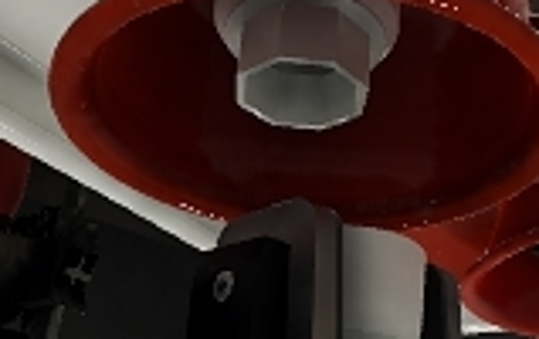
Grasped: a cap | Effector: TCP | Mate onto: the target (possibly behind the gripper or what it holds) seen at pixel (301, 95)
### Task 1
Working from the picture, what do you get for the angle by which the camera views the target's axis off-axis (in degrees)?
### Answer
57.9 deg
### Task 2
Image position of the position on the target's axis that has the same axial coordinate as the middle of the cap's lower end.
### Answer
[289, 243]
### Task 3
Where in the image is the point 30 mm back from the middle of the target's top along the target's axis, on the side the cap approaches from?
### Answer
[289, 243]
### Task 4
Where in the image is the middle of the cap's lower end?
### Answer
[336, 258]
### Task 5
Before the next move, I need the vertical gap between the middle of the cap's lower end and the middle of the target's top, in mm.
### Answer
30 mm
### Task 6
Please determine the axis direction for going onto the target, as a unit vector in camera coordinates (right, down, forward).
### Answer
[0.02, -0.87, 0.49]
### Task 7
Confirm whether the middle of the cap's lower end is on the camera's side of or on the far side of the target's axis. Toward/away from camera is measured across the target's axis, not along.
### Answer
Far side
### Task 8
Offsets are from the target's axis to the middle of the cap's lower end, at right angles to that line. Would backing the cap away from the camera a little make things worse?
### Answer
Yes
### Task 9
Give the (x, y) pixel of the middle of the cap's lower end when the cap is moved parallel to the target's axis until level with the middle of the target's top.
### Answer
[342, 115]
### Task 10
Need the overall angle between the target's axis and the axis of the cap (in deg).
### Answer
1.1 deg
